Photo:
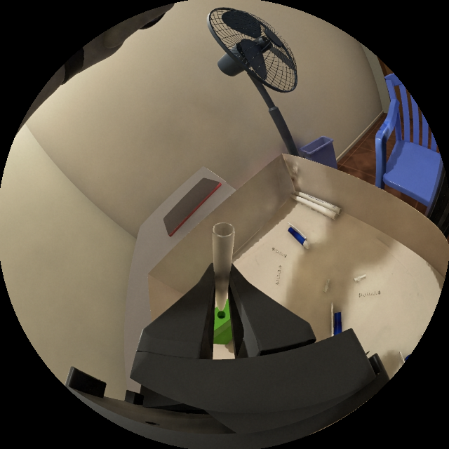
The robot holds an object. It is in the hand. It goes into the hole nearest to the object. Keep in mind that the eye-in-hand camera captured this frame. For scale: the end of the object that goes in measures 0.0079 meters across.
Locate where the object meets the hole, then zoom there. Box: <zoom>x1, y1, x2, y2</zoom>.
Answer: <zoom>170, 260, 270, 360</zoom>
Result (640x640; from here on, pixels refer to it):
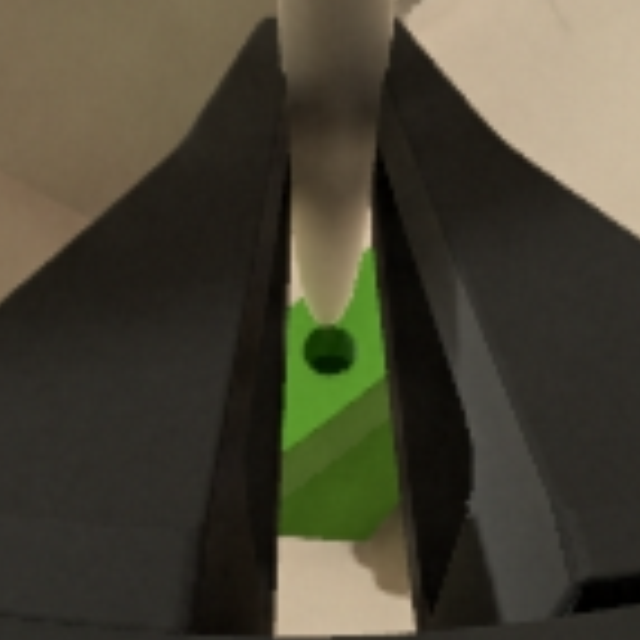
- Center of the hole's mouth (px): (329, 350)
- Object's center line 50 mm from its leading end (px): (330, 170)
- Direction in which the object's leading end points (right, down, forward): [-0.03, 0.76, 0.64]
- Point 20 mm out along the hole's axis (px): (329, 309)
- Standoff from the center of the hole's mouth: 23.2 mm
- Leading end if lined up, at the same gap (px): (329, 302)
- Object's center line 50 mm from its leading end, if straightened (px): (323, 152)
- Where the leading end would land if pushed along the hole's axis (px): (327, 359)
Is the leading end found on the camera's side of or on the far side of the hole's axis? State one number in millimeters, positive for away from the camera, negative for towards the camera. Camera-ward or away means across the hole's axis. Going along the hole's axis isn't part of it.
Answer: -1.8
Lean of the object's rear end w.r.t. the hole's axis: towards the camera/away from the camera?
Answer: Towards
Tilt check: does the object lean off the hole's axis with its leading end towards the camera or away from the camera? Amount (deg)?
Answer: Away, 3°
